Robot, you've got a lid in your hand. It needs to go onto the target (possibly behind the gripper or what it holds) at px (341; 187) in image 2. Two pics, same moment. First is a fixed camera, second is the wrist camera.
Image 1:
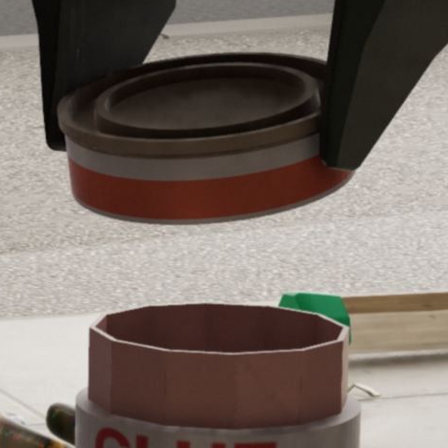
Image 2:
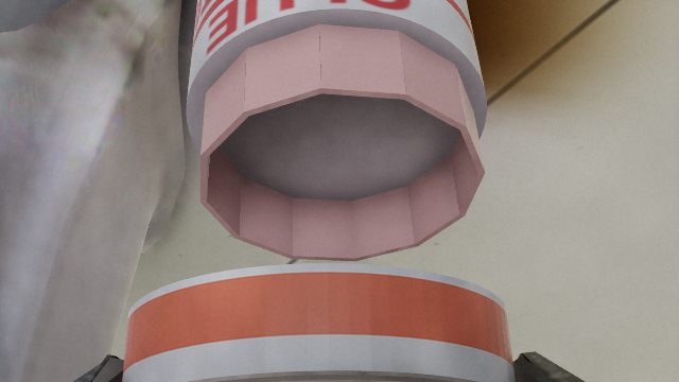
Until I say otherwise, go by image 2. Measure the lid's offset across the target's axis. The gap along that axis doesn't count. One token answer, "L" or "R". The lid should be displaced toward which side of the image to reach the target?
R
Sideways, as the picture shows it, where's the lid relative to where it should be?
Too far left
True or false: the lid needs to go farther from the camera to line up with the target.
True
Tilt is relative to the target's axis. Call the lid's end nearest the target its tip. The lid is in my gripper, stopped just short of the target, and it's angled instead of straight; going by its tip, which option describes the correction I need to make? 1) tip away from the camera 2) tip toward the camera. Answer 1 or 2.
1
